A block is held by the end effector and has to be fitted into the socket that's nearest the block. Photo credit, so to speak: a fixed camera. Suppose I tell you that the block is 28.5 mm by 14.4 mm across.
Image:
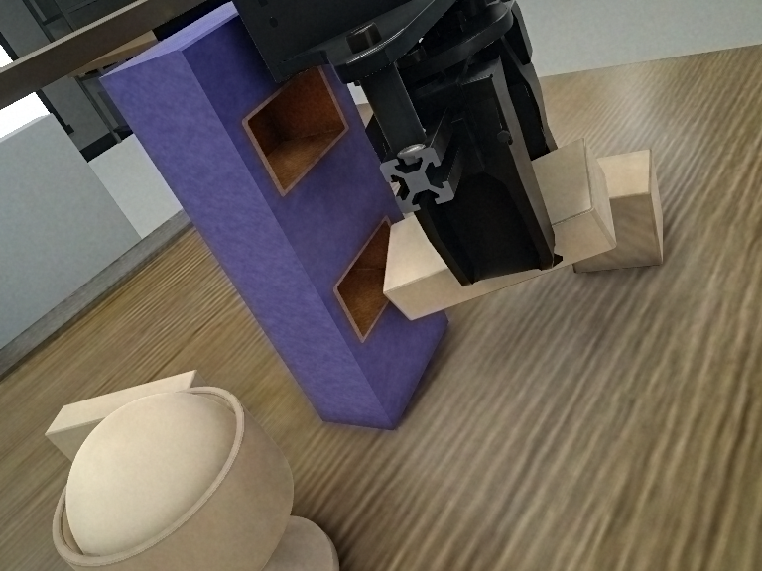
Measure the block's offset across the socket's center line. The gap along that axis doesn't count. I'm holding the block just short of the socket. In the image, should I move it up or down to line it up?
down

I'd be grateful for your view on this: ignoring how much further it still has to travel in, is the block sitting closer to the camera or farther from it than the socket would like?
closer

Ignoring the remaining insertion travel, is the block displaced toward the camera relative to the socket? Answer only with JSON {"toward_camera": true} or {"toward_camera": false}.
{"toward_camera": true}

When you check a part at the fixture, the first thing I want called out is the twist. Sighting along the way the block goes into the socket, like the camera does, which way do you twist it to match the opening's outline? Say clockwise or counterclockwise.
clockwise

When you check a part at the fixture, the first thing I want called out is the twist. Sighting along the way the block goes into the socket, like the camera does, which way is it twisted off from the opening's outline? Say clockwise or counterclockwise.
counterclockwise

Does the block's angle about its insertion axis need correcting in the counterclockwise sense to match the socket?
No.

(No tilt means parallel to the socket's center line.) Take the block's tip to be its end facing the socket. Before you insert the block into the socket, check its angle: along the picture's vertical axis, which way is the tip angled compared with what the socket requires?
Down

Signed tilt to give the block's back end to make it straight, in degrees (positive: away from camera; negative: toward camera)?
-2.8°

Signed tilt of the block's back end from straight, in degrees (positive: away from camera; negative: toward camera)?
+2.8°

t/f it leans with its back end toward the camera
false

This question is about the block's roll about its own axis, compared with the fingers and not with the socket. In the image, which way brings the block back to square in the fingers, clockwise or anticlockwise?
clockwise
